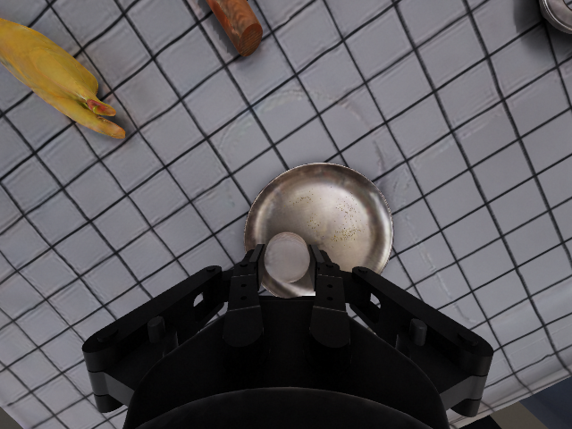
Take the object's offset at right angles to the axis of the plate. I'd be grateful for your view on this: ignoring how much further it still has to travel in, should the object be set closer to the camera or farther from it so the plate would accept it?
closer
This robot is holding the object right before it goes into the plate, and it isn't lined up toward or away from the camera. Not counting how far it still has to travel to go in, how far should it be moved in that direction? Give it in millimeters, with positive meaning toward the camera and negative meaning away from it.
+2 mm
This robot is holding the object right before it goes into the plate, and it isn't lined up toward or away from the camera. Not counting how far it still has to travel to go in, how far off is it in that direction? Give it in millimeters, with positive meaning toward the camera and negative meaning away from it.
-2 mm
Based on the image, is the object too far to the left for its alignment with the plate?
Yes
